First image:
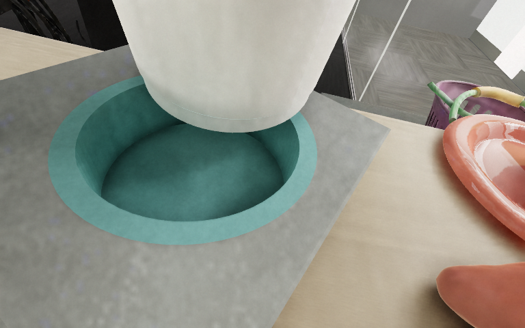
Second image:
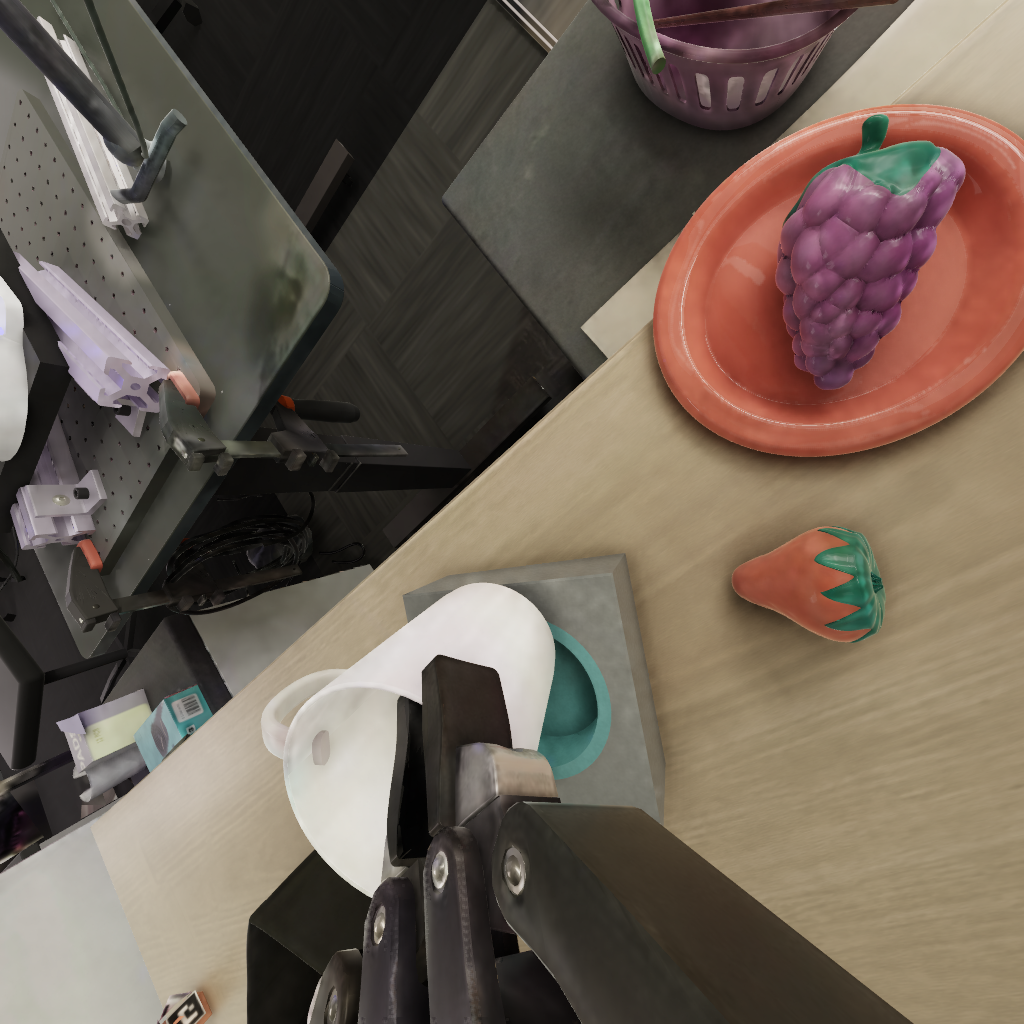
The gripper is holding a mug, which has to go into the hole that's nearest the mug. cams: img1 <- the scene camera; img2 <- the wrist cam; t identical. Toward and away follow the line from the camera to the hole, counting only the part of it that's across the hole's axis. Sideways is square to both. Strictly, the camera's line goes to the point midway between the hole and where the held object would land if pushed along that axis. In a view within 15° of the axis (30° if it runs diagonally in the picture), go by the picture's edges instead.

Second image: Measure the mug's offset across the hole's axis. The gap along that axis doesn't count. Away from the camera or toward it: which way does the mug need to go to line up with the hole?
away

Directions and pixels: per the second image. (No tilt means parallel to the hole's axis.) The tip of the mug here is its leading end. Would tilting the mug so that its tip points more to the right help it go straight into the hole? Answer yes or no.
yes

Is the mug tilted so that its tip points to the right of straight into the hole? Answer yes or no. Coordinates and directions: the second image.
no

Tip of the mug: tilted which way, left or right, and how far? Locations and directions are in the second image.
10° to the left

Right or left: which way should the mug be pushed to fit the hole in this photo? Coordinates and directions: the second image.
It should be pushed to the right.

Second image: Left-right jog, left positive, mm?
-29.3 mm

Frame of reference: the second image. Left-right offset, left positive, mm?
29.3 mm
